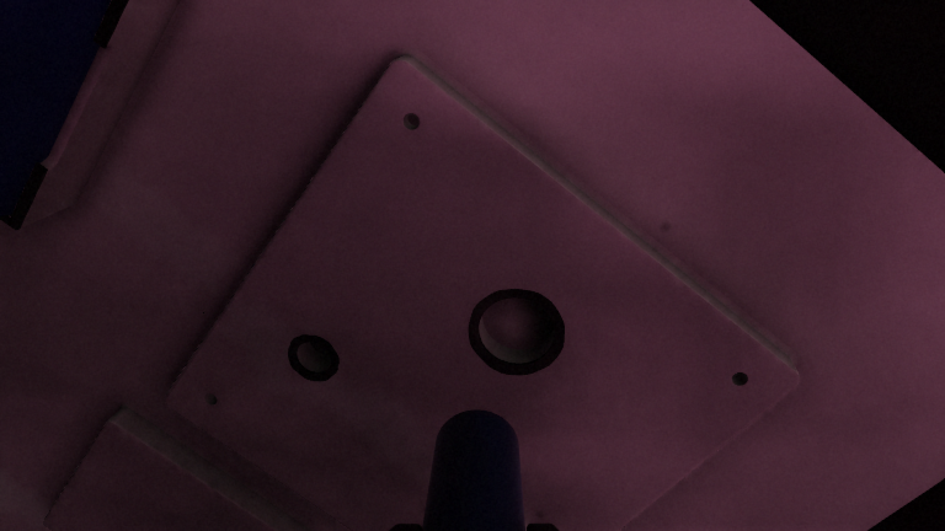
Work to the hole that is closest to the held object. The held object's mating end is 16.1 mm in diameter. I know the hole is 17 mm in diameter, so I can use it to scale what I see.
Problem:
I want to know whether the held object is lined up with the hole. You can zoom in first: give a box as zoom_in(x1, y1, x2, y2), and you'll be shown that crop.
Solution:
zoom_in(310, 181, 660, 531)
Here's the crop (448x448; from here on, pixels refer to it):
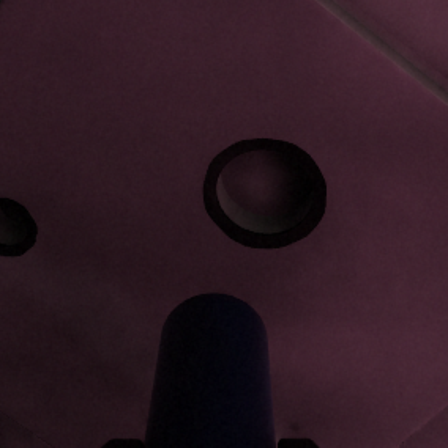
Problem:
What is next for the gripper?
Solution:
Swing the held object's rear end 5° to the left and 9° further from the camera, pivoting on its leading end. Shift the held object 3.4 mm to the right and 10.1 mm nearer to the camera. Then slide it straight in.
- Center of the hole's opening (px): (264, 193)
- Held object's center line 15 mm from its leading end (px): (212, 397)
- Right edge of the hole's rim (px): (312, 203)
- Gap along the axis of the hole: 29.4 mm
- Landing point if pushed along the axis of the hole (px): (236, 238)
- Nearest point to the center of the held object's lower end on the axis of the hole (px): (247, 289)
